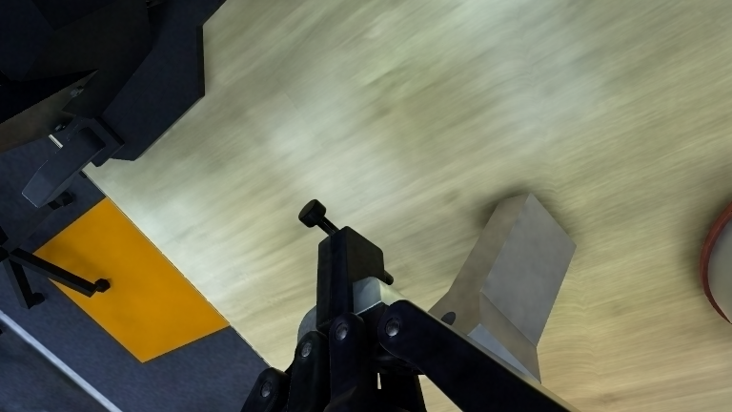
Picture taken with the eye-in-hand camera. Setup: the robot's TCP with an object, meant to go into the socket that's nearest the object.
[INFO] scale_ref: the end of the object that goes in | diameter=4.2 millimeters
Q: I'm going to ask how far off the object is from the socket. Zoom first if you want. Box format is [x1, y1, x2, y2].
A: [350, 240, 480, 370]
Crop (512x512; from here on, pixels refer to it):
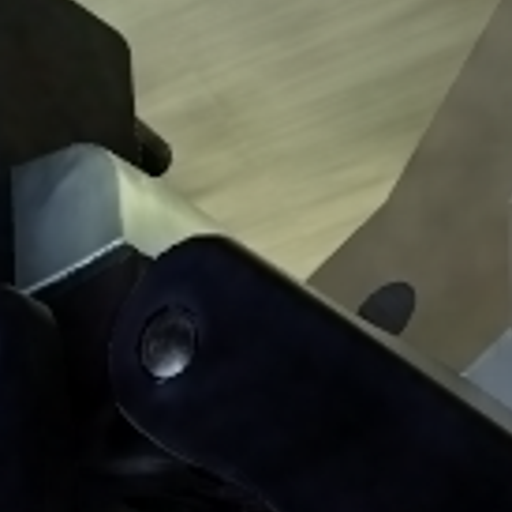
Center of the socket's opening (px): (382, 316)
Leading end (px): (161, 164)
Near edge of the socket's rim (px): (400, 333)
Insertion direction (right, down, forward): [0.69, 0.68, 0.23]
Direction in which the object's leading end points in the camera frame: [0.67, 0.63, 0.39]
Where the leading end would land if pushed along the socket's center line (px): (357, 351)
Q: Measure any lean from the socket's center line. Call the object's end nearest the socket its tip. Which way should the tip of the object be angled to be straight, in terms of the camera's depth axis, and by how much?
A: Toward the camera, 9.4°
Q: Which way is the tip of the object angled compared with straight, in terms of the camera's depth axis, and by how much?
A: Away from the camera, 9.4°
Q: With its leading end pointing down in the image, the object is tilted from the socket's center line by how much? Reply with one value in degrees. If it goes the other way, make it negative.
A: -1.8
